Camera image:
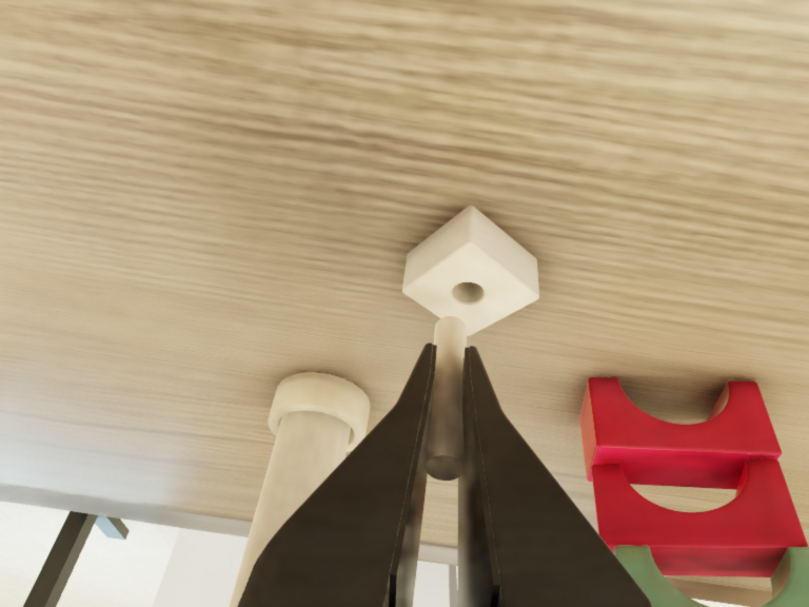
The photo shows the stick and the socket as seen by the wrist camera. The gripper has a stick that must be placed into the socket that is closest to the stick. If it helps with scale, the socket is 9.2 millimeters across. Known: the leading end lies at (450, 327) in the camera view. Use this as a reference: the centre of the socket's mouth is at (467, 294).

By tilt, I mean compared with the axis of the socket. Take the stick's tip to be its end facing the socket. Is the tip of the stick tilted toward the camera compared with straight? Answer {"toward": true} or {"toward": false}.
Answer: {"toward": false}
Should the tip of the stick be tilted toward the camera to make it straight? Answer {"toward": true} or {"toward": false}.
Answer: {"toward": true}
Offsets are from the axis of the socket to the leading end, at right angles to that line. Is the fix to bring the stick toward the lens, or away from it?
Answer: Toward the lens, 3.5 mm.
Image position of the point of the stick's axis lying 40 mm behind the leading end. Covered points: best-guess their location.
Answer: (445, 437)
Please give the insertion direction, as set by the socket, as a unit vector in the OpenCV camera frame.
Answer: [0.10, -0.75, 0.66]
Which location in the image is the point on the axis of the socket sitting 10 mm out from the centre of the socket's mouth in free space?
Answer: (466, 320)
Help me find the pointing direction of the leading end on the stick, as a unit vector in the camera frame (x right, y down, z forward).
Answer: [0.09, -0.61, 0.79]
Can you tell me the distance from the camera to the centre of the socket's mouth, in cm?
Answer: 16.9 cm
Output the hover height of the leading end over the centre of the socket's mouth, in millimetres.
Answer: 10.0 mm
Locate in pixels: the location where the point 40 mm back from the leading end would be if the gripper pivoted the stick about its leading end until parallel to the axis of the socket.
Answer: (442, 455)
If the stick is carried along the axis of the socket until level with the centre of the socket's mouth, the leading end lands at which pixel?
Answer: (452, 301)
